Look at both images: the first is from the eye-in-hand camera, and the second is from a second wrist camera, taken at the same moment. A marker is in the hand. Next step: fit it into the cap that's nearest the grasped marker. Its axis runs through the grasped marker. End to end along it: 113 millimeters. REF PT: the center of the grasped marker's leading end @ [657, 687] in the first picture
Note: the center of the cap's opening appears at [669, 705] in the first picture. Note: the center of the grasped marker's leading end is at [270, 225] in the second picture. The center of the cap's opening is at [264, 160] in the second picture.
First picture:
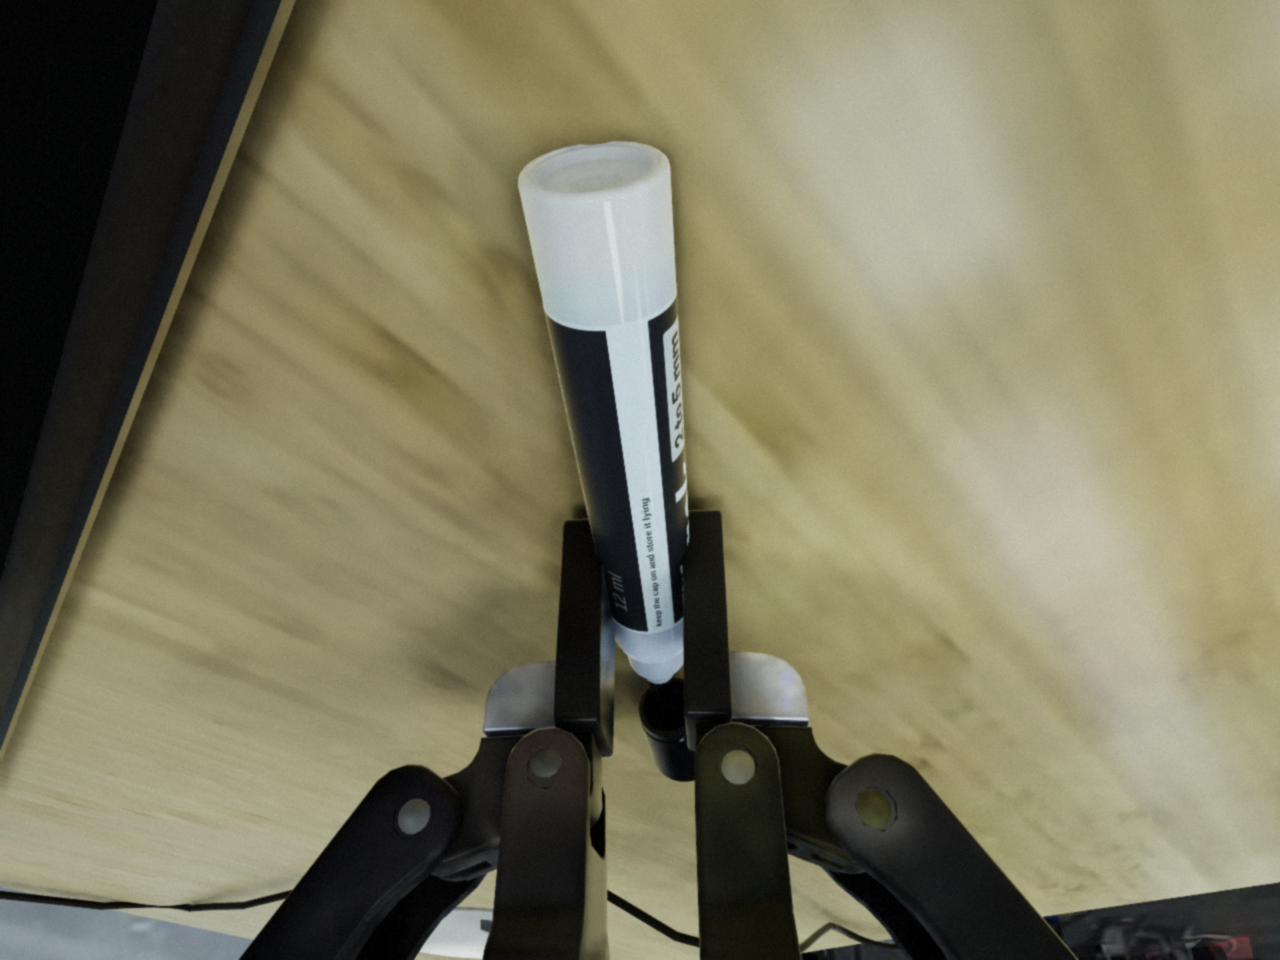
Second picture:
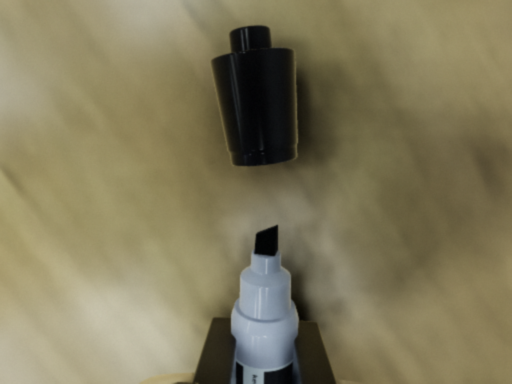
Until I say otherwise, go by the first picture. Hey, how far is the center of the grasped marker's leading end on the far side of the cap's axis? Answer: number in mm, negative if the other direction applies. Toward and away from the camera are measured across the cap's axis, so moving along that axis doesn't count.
-3
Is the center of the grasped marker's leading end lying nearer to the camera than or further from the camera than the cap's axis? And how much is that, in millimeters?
3 mm nearer
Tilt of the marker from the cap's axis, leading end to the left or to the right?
left
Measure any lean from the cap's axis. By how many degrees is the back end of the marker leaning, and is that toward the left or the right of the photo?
8°, toward the right.
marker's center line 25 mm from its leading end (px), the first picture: [647, 620]
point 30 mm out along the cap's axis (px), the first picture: [641, 638]
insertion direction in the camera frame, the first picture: [0.22, 0.68, 0.69]
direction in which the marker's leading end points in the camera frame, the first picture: [0.09, 0.73, 0.68]
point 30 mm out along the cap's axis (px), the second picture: [278, 281]
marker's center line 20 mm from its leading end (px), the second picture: [268, 303]
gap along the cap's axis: 14 mm
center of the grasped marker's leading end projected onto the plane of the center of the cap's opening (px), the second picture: [263, 162]
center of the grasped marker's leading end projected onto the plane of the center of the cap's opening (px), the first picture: [669, 717]
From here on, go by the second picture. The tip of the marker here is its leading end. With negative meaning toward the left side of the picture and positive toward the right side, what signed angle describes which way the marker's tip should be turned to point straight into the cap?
-8°
